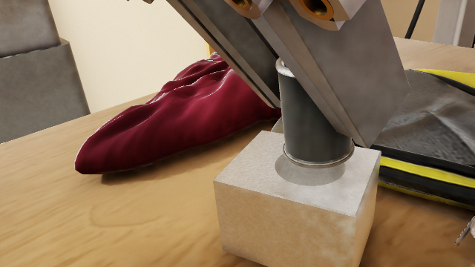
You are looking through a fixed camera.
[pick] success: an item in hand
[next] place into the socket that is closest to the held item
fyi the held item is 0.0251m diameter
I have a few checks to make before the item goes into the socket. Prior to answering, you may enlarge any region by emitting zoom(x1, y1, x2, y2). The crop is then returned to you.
zoom(260, 60, 430, 230)
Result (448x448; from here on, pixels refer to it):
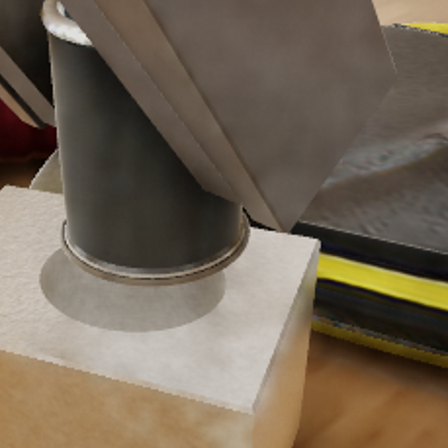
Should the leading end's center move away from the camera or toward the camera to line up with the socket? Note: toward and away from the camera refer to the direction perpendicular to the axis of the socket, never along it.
Away
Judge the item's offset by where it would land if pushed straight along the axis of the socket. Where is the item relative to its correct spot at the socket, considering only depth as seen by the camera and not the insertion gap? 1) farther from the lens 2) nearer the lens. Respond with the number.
2
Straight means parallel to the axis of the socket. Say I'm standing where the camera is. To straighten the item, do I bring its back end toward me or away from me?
Away
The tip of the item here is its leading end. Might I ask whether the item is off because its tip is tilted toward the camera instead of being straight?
No
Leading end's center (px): (153, 231)
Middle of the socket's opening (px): (131, 277)
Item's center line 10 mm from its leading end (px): (150, 167)
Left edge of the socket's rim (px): (39, 274)
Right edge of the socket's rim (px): (226, 280)
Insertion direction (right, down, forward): [0.08, 0.88, 0.47]
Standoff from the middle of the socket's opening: 9.2 mm
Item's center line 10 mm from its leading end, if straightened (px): (154, 166)
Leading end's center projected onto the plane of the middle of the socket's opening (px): (151, 288)
